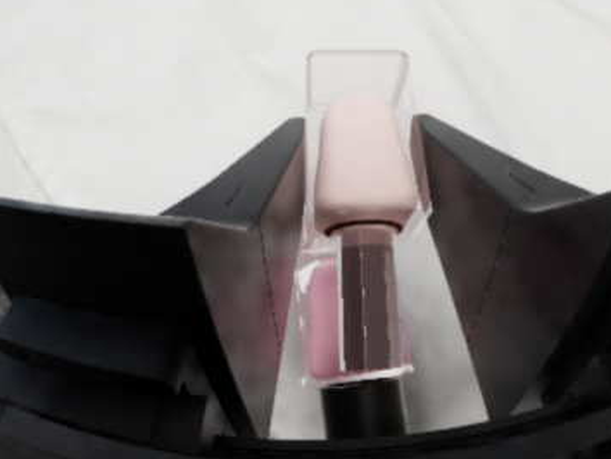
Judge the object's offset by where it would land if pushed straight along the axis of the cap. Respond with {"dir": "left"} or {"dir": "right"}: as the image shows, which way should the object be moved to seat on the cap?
{"dir": "left"}
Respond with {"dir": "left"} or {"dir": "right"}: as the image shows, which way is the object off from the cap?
{"dir": "right"}
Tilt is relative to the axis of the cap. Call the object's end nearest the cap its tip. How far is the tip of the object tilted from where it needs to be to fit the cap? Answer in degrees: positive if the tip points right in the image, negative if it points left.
-5°
